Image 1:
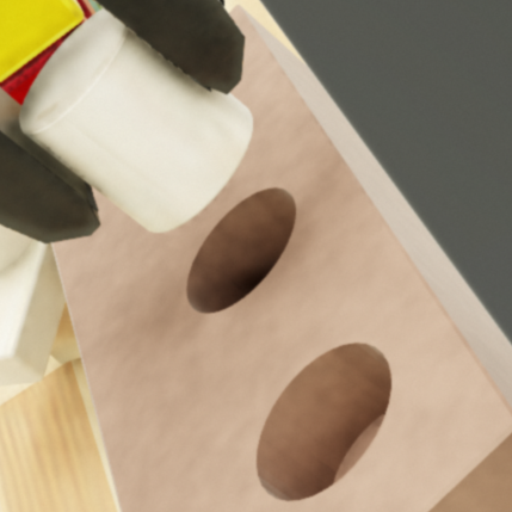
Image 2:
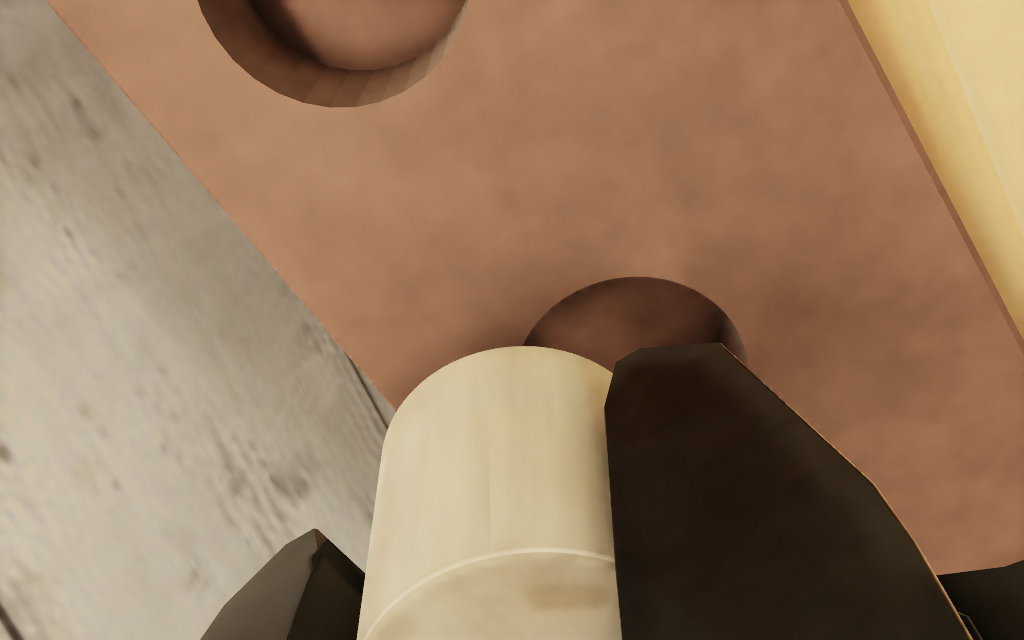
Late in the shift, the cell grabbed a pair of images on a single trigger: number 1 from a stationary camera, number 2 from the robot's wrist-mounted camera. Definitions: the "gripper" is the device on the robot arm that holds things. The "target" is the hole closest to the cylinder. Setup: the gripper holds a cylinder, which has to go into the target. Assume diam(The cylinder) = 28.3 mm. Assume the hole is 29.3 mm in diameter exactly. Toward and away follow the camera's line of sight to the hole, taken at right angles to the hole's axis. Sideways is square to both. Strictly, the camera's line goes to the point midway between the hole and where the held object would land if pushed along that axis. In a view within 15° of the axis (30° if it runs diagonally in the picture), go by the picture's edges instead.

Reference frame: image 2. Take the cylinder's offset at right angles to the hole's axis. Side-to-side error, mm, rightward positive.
-13.5 mm
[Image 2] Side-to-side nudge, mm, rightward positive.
13.5 mm
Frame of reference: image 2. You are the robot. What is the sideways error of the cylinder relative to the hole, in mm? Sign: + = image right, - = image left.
-13.5 mm
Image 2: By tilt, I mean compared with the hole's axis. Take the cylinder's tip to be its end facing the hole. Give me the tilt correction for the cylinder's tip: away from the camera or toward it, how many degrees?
Away from the camera, 2°
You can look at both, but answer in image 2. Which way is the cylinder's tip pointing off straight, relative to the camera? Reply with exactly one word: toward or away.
toward
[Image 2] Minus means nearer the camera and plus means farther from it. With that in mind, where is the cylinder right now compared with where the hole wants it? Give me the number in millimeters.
-6.1 mm
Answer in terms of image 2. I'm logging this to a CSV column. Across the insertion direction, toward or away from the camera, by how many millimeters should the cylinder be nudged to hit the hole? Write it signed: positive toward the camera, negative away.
-6.1
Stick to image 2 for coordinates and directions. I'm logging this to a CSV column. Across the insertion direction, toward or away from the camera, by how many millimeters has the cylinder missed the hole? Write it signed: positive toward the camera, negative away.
6.1
